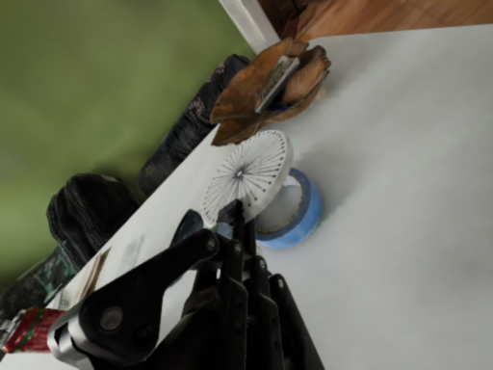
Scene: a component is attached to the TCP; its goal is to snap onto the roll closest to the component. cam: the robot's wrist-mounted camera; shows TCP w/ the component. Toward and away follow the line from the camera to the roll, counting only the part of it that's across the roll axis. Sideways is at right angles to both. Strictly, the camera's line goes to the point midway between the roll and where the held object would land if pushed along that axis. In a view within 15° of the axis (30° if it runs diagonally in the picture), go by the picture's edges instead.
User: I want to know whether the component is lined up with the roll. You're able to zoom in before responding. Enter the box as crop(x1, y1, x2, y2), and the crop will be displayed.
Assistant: crop(180, 60, 420, 300)
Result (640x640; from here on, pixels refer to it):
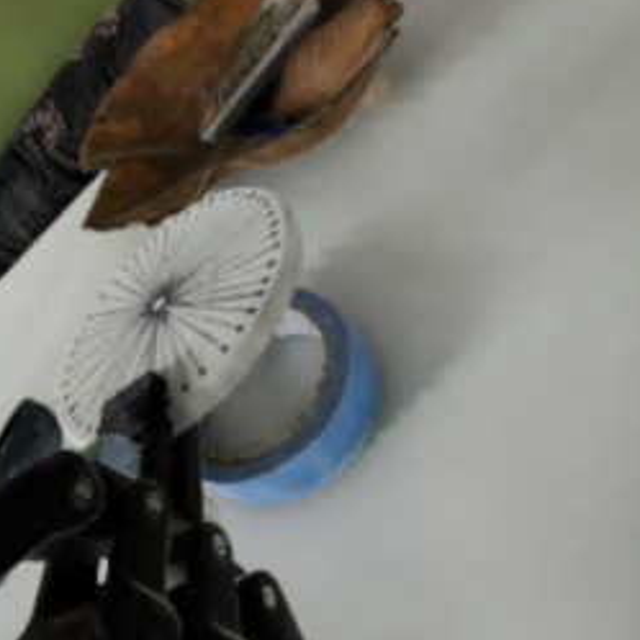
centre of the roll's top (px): x=245, y=376
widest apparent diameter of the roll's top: 220 px
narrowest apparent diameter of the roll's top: 158 px
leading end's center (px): x=173, y=318
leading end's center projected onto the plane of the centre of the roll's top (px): x=268, y=396
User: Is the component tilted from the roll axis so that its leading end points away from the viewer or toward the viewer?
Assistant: toward
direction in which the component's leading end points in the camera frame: [0.67, 0.56, 0.49]
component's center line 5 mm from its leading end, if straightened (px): x=164, y=310
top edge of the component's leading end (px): x=272, y=201
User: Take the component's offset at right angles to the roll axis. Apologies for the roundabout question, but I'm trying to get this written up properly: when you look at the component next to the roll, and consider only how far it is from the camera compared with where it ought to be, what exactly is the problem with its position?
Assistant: It's too close to the camera
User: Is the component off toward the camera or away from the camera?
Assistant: toward the camera
